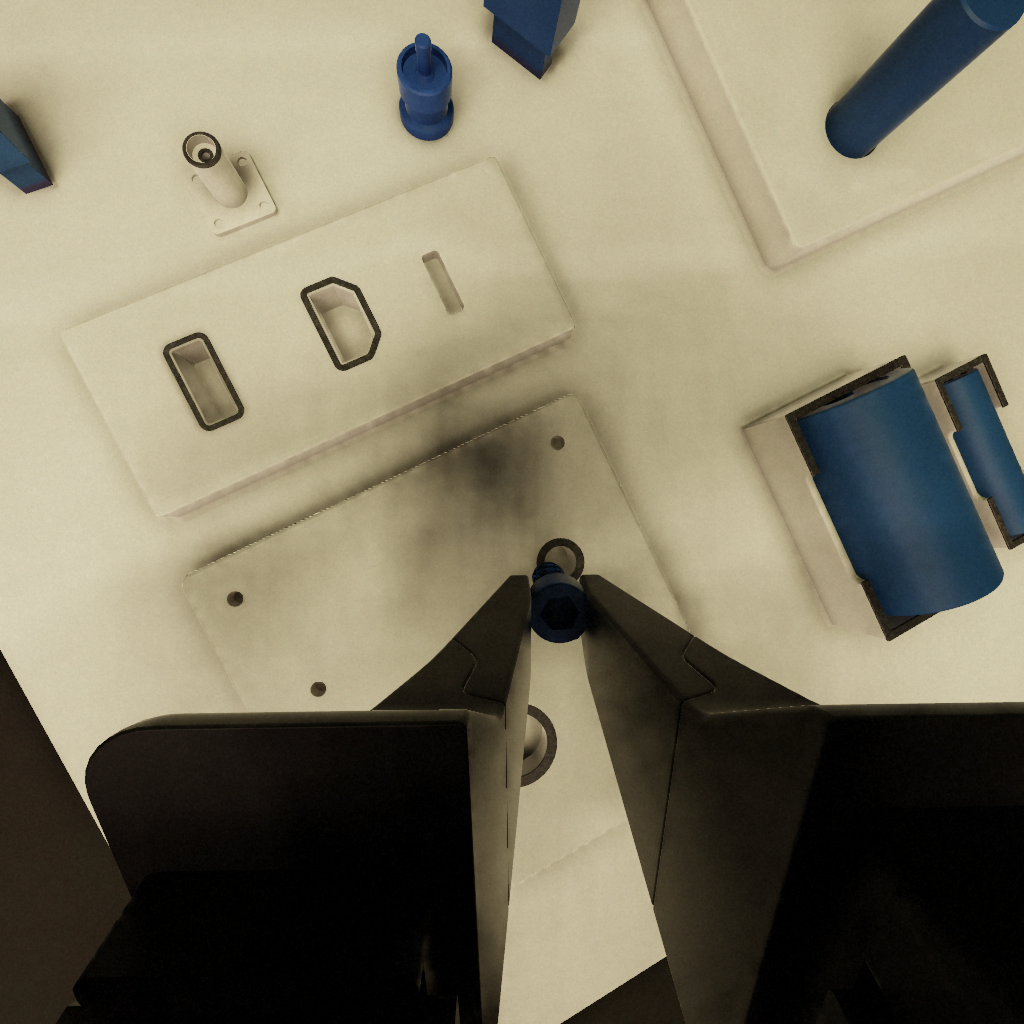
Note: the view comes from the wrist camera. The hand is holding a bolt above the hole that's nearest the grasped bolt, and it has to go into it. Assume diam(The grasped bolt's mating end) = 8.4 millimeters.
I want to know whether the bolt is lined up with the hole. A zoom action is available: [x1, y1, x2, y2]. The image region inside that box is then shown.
[490, 550, 590, 650]
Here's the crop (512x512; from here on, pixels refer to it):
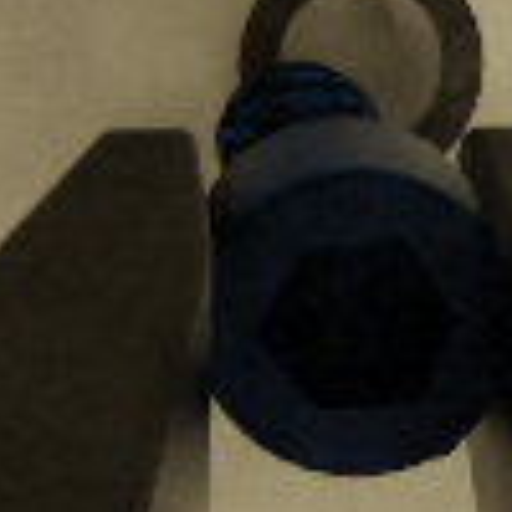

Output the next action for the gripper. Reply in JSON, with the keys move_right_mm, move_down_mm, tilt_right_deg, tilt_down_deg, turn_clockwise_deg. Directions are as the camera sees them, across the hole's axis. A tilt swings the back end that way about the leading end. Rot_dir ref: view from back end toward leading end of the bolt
{"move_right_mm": 4.2, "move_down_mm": -3.3, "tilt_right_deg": 7, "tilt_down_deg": -7, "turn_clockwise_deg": 0}
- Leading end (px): [296, 138]
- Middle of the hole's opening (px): [361, 64]
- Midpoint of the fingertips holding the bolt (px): [298, 244]
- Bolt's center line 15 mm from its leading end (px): [322, 221]
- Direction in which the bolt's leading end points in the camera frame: [0.00, -0.12, 0.99]

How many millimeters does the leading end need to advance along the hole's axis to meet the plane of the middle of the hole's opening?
Hard to tell from nearly end-on: probably 0 to 10 mm. A look from the side would help.
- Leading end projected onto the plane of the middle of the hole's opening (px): [283, 129]
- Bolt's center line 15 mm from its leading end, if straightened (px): [362, 179]
